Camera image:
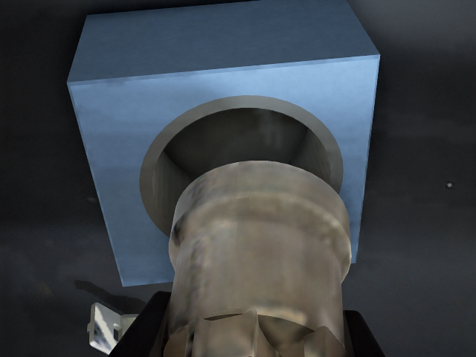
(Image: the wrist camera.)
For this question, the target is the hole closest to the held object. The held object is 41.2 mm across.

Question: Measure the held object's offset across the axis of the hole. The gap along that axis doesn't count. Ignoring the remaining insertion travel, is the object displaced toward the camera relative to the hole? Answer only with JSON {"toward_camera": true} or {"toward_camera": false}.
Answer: {"toward_camera": false}
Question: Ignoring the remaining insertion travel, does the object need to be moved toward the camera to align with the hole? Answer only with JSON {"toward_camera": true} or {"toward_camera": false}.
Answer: {"toward_camera": true}
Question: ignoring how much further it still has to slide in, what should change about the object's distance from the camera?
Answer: make it closer
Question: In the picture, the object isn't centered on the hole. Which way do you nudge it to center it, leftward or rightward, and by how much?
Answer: Leftward, 2.8 mm
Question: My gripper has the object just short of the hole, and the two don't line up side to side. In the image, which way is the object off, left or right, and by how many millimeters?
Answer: Right, 2.8 mm
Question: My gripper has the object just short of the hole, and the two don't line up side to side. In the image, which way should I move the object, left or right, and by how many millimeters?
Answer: Left, 2.8 mm
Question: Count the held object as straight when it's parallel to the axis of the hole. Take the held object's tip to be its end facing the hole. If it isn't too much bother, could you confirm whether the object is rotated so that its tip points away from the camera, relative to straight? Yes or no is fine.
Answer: No
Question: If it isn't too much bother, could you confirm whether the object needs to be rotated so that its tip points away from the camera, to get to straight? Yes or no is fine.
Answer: Yes
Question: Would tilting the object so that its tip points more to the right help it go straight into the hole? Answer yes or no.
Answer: no
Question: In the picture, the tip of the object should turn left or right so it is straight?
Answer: left
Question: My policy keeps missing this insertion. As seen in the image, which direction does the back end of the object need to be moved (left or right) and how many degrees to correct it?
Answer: Right, 9.9 degrees
